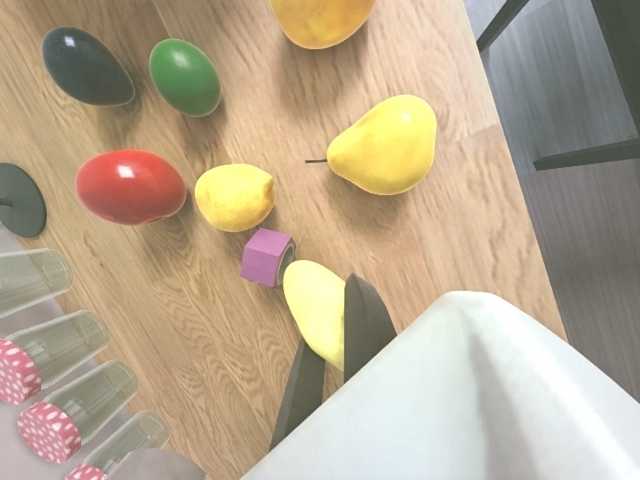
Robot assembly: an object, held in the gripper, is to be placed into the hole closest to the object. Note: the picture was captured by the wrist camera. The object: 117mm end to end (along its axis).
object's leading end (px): (290, 265)
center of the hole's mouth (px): (286, 263)
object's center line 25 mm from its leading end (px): (306, 284)
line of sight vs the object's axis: 67 degrees
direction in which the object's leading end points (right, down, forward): [-0.65, -0.65, 0.39]
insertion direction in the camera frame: [-0.96, -0.25, 0.14]
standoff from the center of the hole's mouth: 6.0 mm
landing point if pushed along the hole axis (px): (284, 263)
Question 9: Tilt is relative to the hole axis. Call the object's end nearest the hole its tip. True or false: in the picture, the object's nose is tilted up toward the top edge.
True
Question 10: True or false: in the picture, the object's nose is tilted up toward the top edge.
True
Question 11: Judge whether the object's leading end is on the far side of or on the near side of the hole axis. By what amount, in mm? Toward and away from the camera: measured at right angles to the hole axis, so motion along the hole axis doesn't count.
Can't tell exactly from this view: probably between 15.0 mm to the near side and 1.0 mm to the far side. A closer look or another angle would help.
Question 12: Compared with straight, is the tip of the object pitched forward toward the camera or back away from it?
The tip is pitched back away from the camera.
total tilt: 32 degrees
